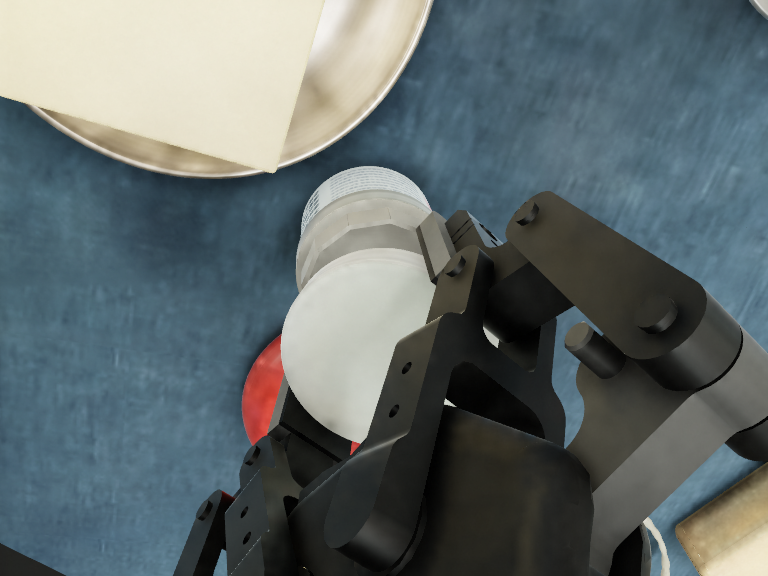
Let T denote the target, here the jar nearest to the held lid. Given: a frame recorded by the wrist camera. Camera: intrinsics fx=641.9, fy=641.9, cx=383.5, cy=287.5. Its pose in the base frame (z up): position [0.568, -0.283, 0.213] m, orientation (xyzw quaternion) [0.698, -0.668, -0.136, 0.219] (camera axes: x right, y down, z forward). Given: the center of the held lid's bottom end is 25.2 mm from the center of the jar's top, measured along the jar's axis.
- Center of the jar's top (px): x=379, y=291
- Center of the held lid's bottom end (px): x=387, y=341
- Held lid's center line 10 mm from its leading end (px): x=381, y=359
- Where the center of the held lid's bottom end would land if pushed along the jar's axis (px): x=378, y=294
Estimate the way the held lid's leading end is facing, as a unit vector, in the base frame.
[-0.13, -0.25, -0.96]
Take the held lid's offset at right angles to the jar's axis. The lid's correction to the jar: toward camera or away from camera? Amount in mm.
Toward camera, 1 mm.
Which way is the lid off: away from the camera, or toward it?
away
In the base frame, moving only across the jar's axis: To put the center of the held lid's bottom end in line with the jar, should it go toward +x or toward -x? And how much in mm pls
1 mm +x
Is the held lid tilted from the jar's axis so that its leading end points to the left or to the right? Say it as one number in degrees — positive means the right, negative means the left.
13
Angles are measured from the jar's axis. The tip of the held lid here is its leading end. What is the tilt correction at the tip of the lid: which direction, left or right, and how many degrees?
Left, 13°
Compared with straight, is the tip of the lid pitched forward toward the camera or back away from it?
The tip is pitched back away from the camera.
